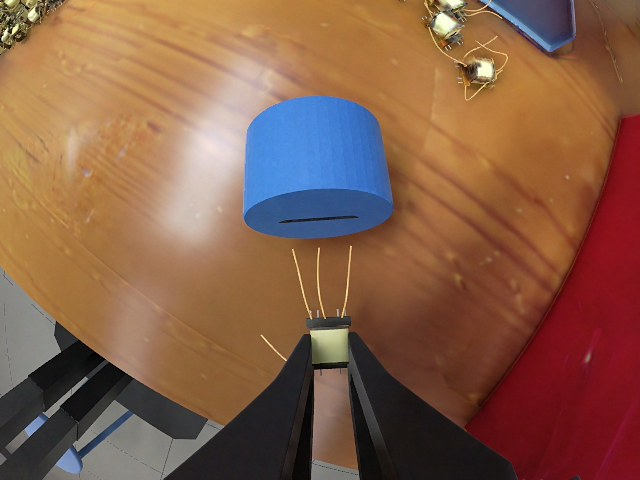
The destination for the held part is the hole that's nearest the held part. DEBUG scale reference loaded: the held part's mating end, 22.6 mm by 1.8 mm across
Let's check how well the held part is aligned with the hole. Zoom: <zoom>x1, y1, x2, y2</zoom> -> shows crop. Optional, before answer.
<zoom>150, 170, 420, 440</zoom>
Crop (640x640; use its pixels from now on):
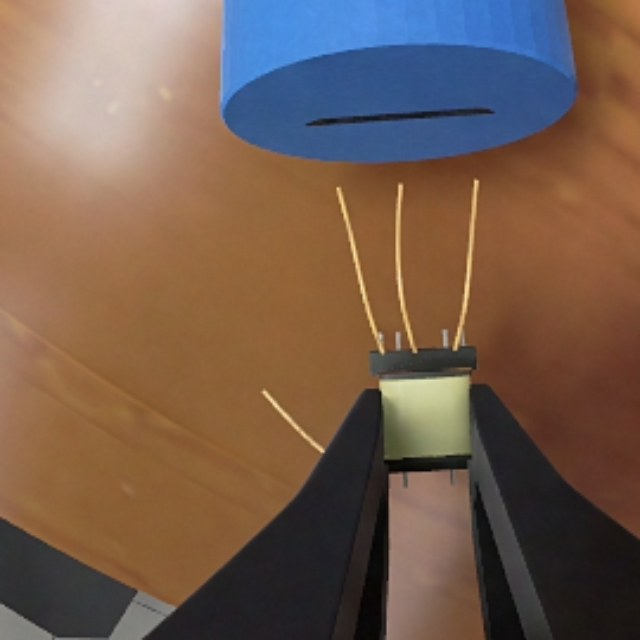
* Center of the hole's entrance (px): [400, 116]
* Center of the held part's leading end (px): [407, 183]
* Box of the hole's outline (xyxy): [320, 109, 480, 124]
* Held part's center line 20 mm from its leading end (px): [414, 309]
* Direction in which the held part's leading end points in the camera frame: [-0.05, -0.97, 0.24]
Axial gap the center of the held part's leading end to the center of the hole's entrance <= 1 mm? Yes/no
No
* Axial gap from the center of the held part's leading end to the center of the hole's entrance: 7.1 mm
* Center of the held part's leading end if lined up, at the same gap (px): [403, 164]
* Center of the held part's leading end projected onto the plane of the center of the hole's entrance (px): [404, 140]
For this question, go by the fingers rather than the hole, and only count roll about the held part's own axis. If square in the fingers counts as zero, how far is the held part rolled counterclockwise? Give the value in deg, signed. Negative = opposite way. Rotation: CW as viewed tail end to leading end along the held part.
-1
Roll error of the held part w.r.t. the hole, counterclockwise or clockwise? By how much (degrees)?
1° clockwise
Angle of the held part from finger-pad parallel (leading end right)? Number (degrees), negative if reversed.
-1
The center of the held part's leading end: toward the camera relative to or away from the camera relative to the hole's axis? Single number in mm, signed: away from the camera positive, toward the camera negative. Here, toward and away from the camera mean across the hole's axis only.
12.2
